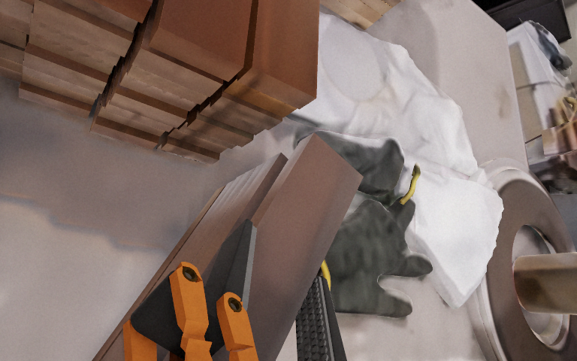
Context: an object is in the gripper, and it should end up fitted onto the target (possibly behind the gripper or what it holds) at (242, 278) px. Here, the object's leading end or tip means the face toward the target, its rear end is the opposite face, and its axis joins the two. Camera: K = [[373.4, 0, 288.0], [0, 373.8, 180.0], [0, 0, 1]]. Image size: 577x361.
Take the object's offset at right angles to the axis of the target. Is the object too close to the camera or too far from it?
Too far
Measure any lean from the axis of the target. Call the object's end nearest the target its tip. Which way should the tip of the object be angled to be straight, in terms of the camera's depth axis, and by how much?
Toward the camera, 5.9°
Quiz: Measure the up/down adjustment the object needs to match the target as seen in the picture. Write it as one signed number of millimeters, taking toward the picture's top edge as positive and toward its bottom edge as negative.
-2 mm
